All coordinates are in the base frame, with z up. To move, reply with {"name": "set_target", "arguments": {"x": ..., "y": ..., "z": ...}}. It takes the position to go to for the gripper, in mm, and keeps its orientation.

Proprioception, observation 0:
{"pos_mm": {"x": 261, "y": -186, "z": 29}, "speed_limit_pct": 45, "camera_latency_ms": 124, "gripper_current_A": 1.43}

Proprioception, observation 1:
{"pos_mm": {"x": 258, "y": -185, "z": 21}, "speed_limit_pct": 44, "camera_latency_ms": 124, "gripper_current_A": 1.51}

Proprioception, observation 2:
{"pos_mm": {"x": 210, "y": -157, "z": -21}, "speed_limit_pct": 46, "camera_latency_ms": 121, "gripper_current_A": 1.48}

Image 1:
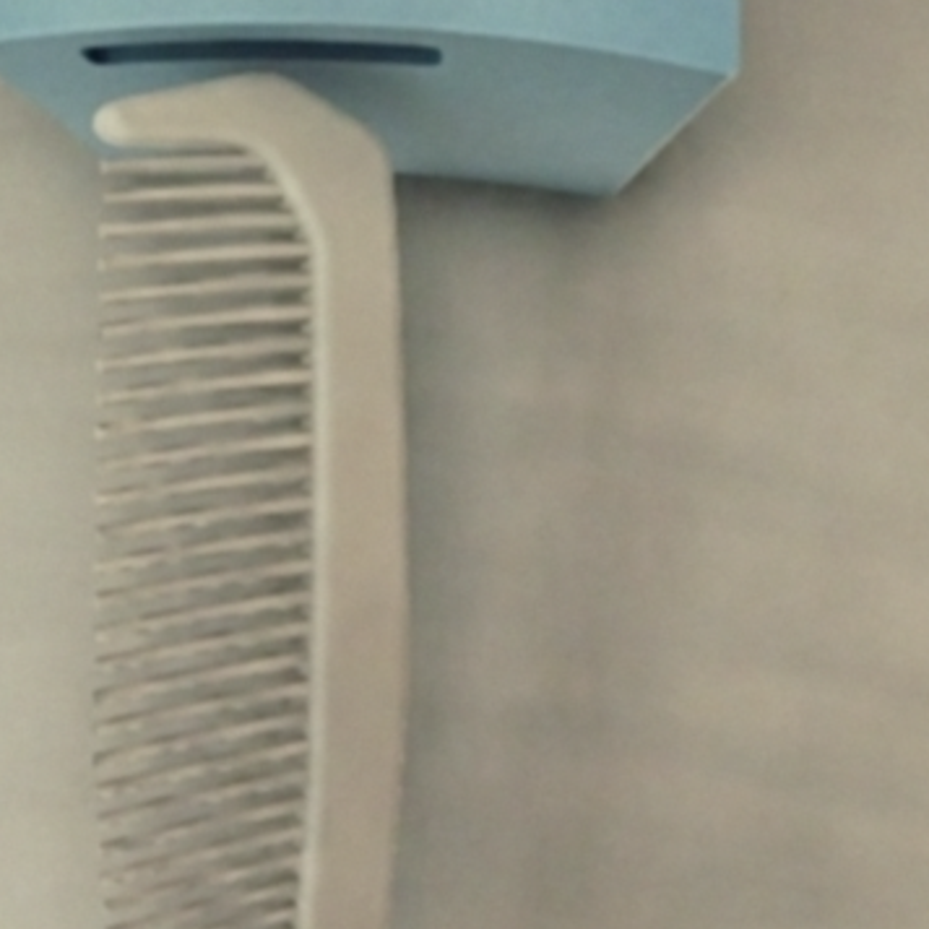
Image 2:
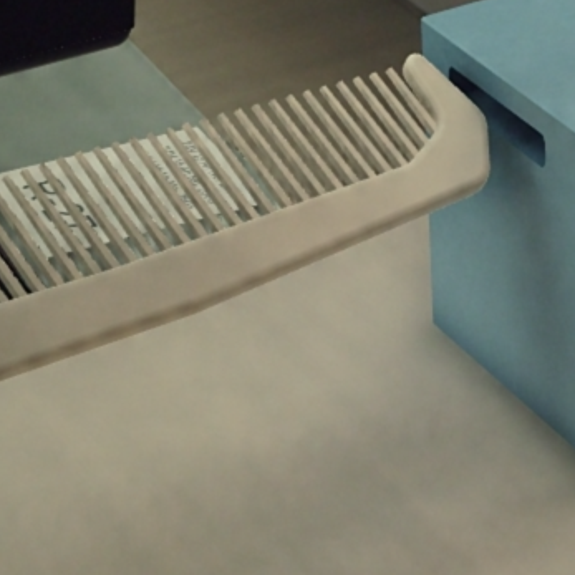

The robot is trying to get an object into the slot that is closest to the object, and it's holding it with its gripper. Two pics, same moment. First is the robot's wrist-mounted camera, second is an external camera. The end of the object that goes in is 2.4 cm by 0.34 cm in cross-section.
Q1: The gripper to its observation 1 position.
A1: {"name": "set_target", "arguments": {"x": 258, "y": -185, "z": 21}}

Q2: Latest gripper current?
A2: 1.48 A
